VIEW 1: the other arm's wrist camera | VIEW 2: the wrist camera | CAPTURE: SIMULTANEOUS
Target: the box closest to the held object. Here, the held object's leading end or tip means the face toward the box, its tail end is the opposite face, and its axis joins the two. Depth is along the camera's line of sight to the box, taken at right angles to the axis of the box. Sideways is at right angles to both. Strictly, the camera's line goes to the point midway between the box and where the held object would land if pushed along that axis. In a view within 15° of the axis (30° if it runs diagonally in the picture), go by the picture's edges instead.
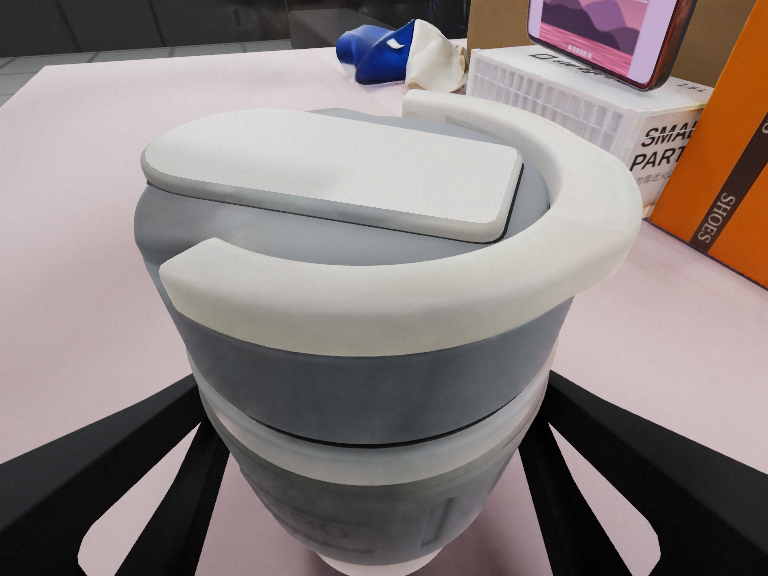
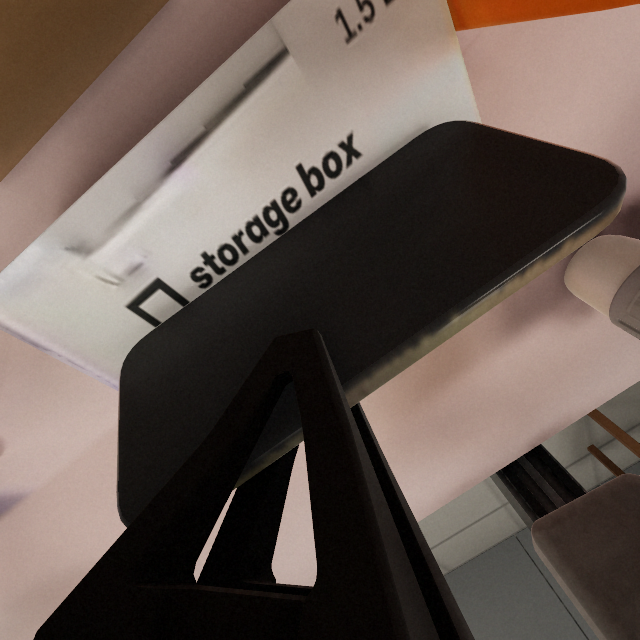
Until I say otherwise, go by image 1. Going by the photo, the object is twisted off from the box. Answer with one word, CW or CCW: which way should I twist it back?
CCW
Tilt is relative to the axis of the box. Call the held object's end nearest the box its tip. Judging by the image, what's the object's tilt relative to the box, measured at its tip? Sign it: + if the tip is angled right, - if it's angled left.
5°
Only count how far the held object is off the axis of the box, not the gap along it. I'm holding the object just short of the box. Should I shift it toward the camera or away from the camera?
I should shift it away from the camera.
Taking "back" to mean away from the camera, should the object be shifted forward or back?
back
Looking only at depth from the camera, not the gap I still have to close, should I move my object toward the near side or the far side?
Toward the far side.
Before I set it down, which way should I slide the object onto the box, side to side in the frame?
Right
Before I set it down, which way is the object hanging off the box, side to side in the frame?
Left
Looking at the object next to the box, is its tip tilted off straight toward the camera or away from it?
Its tip is tilted off away from the camera.
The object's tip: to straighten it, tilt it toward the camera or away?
Toward, by 9°.
